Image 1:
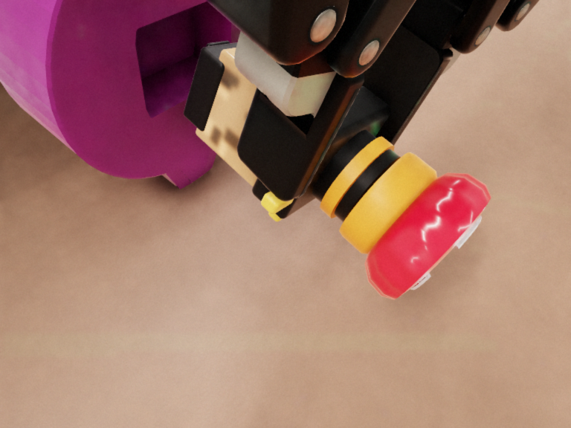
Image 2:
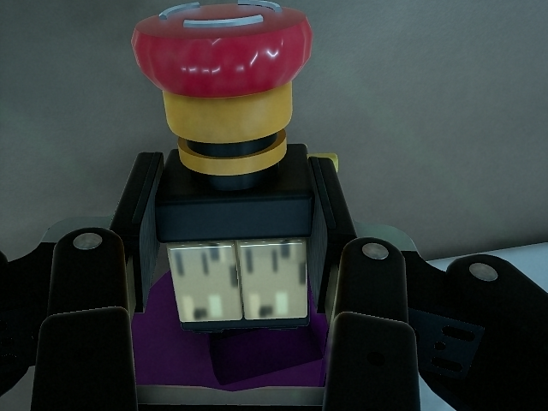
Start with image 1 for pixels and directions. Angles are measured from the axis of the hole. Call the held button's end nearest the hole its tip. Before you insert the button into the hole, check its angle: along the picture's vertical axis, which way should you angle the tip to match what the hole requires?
Down

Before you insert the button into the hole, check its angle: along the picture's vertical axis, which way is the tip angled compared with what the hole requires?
Up

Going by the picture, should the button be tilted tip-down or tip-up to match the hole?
tip-down

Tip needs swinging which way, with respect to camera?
Away from the camera.

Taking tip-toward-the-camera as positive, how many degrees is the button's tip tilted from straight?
4.1 degrees

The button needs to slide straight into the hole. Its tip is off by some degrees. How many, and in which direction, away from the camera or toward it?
4.1 degrees, toward the camera.

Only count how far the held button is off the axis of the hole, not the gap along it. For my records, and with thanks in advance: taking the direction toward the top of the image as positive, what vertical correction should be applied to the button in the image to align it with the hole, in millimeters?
-2.8 mm

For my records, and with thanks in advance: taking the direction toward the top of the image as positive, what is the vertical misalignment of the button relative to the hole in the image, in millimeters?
+2.8 mm

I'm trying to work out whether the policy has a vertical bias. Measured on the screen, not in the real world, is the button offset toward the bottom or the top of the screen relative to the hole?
Top

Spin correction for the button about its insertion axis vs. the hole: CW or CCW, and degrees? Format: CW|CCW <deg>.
CCW 14.8

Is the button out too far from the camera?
Yes

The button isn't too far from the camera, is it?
Yes, it is.

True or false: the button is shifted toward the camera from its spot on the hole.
False

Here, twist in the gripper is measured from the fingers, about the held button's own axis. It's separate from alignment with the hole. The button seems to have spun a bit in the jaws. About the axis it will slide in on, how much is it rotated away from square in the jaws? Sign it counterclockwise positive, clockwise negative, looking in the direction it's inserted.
-2.6°

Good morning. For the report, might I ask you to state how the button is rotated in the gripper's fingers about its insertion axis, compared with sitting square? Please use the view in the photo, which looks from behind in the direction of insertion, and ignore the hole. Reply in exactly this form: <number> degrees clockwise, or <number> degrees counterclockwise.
2.6 degrees clockwise

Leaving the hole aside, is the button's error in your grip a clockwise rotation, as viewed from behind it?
Yes
